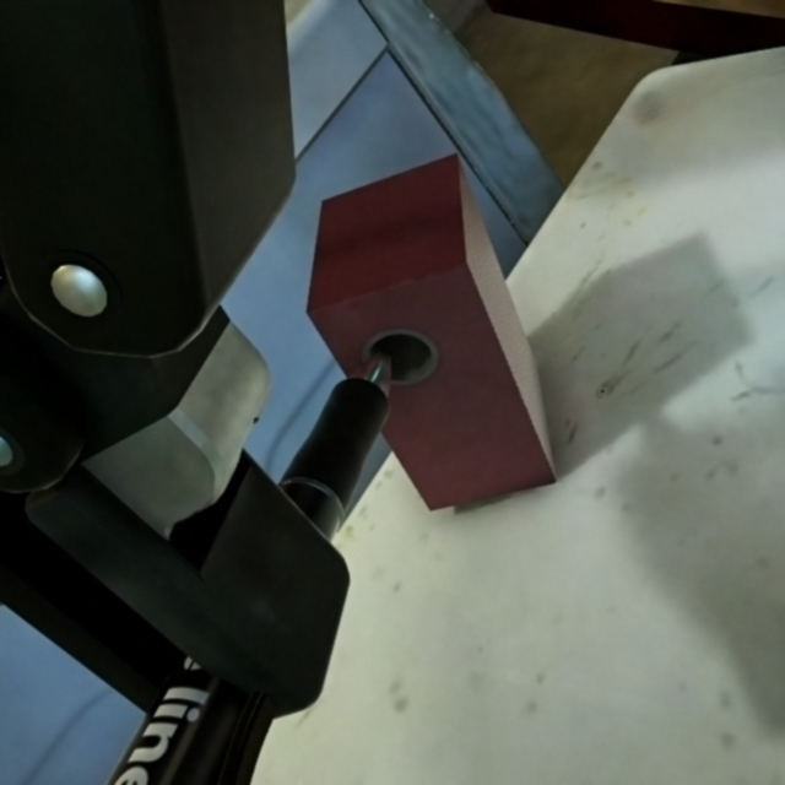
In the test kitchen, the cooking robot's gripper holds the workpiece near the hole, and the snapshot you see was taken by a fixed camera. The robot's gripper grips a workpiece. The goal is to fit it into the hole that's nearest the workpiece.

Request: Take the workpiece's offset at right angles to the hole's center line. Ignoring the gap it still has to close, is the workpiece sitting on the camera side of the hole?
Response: Yes

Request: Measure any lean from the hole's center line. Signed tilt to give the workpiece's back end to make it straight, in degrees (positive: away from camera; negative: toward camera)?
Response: +17°

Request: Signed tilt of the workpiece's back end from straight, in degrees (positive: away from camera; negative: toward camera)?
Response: -17°

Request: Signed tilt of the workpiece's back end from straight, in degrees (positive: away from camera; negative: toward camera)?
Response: -17°

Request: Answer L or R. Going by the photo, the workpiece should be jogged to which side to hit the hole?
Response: R

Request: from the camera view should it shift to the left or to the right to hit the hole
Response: to the right

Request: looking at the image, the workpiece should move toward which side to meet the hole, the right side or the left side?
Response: the right side

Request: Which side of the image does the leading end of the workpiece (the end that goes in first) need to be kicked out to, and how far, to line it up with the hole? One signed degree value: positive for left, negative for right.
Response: 11°

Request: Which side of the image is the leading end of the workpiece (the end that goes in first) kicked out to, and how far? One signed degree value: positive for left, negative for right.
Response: -11°
